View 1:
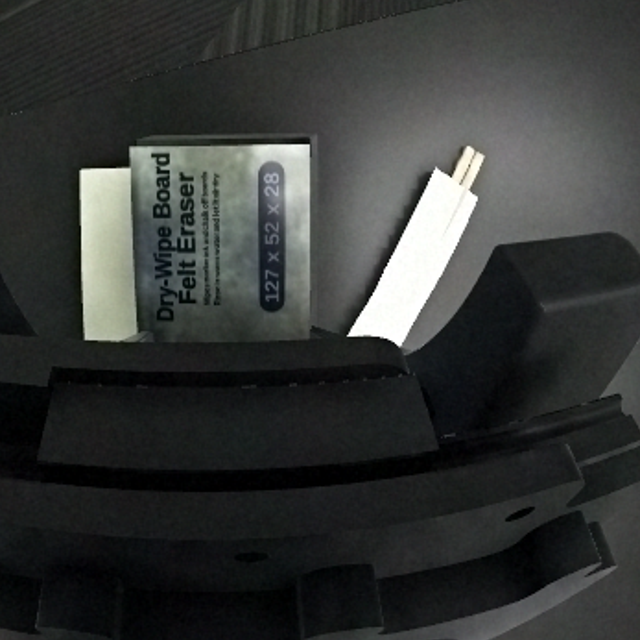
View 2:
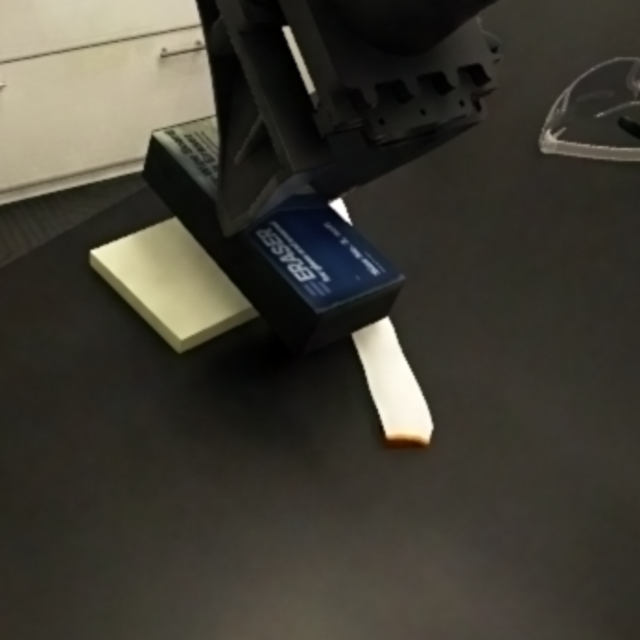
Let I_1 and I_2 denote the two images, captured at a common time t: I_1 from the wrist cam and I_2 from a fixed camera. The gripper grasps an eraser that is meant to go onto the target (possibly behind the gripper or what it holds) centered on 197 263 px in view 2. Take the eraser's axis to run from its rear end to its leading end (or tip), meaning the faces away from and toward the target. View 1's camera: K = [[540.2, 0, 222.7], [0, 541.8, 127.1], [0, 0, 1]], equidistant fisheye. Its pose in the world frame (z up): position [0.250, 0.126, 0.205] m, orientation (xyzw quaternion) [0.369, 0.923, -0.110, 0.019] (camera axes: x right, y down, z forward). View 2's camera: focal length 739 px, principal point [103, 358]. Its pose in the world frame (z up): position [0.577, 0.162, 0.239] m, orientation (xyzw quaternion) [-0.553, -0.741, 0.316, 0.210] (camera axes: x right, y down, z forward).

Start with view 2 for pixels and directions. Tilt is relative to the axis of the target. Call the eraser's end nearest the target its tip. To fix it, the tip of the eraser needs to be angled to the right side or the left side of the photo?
It needs to be angled to the right side.

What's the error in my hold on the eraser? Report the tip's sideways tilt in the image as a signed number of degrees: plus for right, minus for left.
-10°

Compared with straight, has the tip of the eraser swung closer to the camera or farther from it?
farther

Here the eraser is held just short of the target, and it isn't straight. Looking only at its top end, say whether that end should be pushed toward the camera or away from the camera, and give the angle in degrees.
Away from the camera, 5°

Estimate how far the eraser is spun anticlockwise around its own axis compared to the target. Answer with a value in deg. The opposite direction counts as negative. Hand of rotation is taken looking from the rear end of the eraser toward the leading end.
-2

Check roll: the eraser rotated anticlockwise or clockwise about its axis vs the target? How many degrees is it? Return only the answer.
2° clockwise
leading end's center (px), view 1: [236, 324]
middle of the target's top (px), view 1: [180, 272]
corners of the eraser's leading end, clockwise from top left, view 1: [151, 135], [317, 132], [310, 475], [166, 475]
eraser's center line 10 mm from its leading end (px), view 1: [236, 335]
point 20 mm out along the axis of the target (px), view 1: [168, 276]
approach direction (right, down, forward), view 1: [0.12, 0.19, 0.98]
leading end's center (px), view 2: [257, 243]
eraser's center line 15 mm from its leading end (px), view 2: [266, 220]
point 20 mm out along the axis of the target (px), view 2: [199, 230]
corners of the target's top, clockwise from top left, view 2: [88, 250], [211, 201], [313, 277], [180, 341]
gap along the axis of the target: 14 mm
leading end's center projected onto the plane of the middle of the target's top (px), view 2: [254, 266]
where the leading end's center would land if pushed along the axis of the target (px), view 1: [240, 318]
